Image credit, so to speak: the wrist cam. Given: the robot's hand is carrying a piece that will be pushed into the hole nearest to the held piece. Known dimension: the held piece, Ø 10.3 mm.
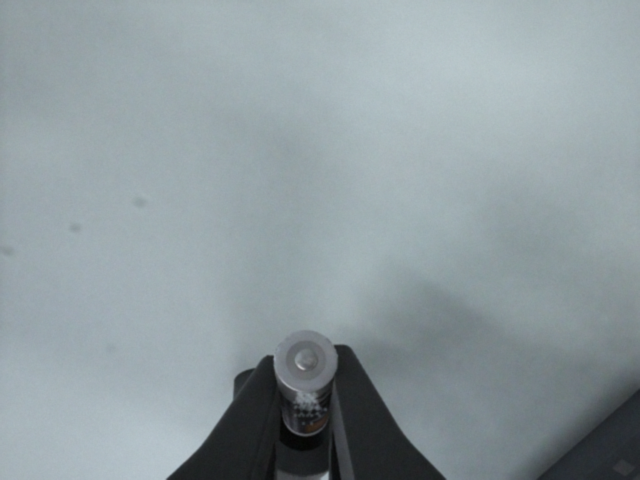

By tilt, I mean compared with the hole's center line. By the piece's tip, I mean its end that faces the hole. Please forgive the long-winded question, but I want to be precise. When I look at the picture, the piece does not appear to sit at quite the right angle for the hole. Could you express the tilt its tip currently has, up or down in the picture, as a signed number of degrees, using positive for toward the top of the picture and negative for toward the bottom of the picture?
+5°
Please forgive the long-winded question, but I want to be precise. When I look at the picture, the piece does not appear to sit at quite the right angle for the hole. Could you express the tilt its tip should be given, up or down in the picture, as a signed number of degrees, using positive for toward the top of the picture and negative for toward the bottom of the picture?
-5°
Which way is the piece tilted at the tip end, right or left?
Right
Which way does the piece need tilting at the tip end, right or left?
Left
